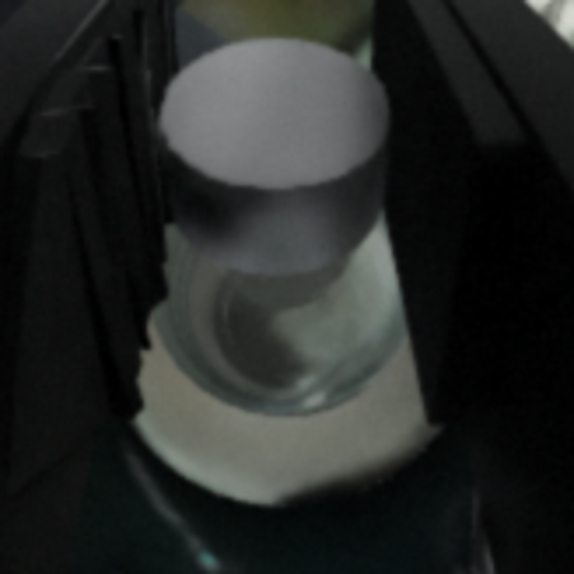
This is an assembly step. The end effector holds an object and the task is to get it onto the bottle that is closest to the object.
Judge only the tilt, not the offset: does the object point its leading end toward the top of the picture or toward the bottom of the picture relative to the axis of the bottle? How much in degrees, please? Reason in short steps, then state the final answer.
Leading end at [276, 193]
10 mm back along its center line: [275, 130]
If it were straight, that would be at [274, 170]
The difference has a component of 43.7 px toward the top of the picture
At about 9.1 px/mm, that's 43.7 / 9.1 = 4.8 mm
Its top leans asin(4.8 / 10) = 29° that way, so its leading end points toward the bottom of the picture
Final answer: 29° down
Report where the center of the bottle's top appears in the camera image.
[283, 219]
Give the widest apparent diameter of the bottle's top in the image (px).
162
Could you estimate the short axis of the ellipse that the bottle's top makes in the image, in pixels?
156
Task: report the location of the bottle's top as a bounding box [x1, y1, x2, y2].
[202, 143, 363, 299]
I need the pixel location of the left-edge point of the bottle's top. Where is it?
[201, 219]
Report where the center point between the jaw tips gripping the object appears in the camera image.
[273, 48]
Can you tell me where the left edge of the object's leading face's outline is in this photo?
[170, 193]
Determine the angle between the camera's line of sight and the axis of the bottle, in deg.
12
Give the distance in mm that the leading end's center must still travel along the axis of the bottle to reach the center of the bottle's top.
Hard to tell when looking along the axis: probably 6 to 17 mm. A side view would settle it.
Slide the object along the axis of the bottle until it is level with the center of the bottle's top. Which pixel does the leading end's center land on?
[277, 218]
